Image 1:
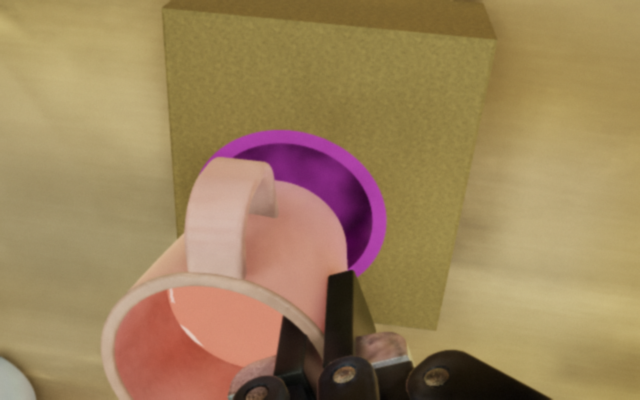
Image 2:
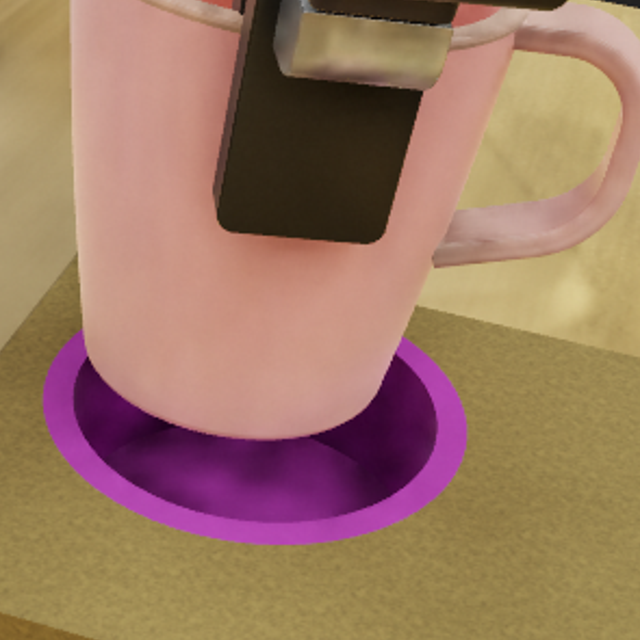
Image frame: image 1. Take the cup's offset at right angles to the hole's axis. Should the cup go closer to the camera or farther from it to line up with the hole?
Closer
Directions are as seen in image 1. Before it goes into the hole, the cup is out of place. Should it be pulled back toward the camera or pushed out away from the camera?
Pulled back
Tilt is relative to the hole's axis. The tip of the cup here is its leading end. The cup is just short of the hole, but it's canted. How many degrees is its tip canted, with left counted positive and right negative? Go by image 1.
-4°
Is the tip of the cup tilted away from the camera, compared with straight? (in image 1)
Yes
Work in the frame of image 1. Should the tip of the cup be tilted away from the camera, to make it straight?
No
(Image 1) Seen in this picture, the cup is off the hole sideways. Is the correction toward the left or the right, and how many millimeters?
Toward the right, 1 mm
